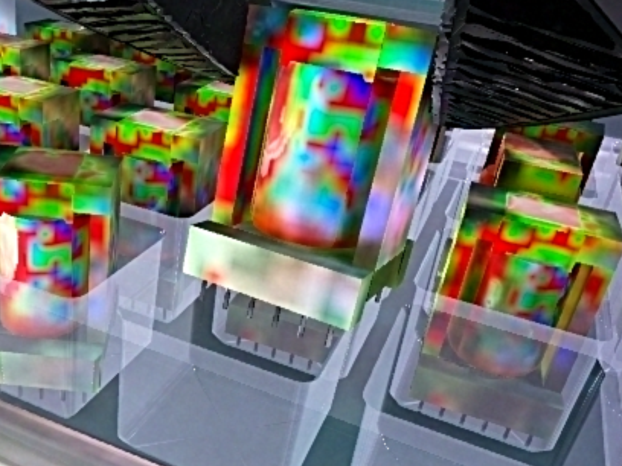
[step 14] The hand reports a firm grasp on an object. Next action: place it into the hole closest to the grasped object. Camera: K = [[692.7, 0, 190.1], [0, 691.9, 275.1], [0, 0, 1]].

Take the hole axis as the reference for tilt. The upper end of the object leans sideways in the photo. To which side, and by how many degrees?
Right, 2°
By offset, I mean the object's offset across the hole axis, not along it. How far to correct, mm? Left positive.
8.9 mm
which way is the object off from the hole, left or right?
right
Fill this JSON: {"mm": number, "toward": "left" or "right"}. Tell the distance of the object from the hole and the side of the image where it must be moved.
{"mm": 8.9, "toward": "left"}
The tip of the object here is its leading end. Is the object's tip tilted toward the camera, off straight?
Yes.
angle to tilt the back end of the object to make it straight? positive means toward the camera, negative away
+9°
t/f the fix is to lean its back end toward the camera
true
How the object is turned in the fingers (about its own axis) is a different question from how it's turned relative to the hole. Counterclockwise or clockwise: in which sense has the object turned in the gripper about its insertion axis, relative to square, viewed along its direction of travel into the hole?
Clockwise
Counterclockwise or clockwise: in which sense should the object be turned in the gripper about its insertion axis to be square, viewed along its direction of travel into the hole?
Counterclockwise
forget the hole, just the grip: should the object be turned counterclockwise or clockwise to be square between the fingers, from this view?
counterclockwise
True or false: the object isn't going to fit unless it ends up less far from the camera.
False
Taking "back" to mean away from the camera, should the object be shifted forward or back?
back
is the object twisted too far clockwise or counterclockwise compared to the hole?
clockwise
